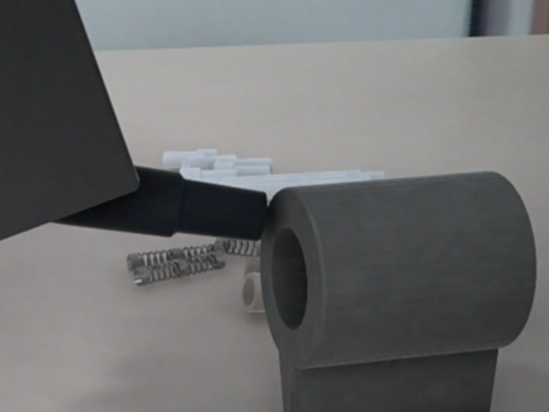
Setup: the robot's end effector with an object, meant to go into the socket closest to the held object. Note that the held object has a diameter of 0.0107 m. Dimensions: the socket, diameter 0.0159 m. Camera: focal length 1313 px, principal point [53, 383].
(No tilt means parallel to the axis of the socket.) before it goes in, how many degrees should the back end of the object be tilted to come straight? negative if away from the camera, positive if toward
+3°

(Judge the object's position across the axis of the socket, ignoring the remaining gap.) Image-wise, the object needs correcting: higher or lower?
Lower

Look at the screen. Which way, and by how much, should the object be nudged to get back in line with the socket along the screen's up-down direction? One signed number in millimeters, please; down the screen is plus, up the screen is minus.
+10.1 mm

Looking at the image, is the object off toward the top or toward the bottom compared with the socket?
It's off toward the top of the image.

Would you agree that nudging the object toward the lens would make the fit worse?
No

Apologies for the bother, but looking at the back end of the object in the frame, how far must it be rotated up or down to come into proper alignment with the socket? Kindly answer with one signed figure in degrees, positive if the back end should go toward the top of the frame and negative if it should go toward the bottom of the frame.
-12°

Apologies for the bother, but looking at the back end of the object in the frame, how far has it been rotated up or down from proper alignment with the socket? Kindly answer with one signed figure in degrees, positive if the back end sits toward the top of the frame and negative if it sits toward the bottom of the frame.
+12°

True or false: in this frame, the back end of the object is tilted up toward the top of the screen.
True
